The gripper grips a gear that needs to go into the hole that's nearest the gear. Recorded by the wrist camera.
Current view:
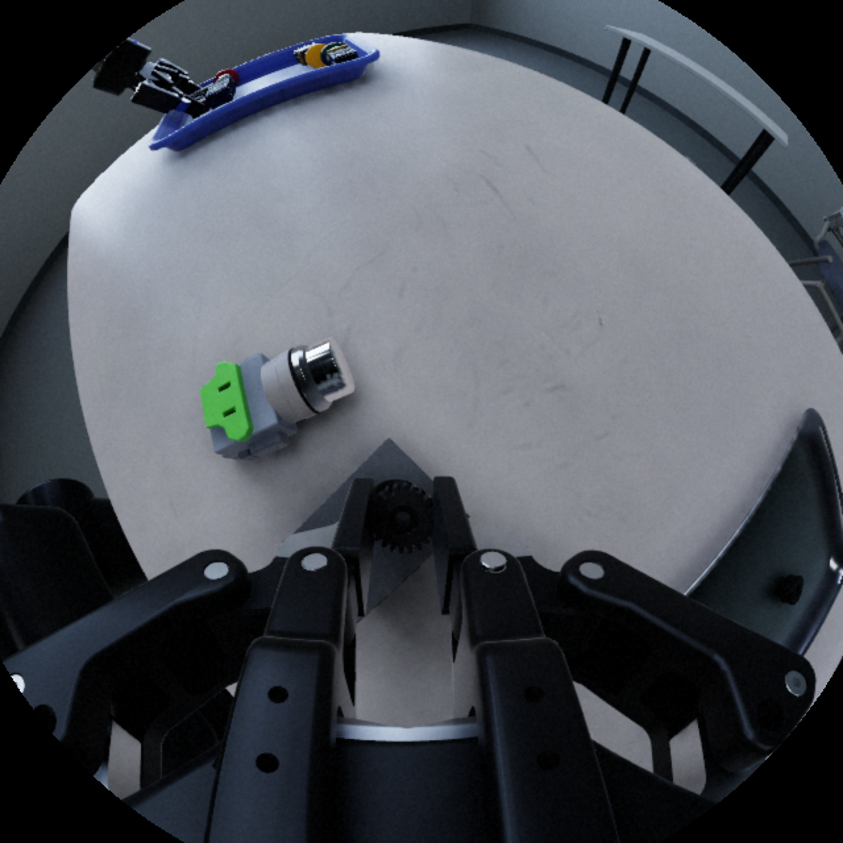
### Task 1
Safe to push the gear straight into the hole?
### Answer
No. Tilt the gear's back end 5 degrees left and 6 degrees up in the image, pivoting on its leading end. Shift the gear 3 mm left. Then guide it straight in.
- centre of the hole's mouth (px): [396, 511]
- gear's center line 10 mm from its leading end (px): [403, 519]
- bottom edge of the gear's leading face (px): [403, 544]
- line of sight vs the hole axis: 7 degrees

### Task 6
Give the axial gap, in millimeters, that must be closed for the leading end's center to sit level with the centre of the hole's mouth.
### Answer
Hard to tell from nearly end-on: about 0 to 9 mm. A look from the side would help.
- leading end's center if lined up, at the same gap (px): [394, 512]
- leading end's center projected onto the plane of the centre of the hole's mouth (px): [404, 512]
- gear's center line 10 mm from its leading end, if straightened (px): [400, 516]
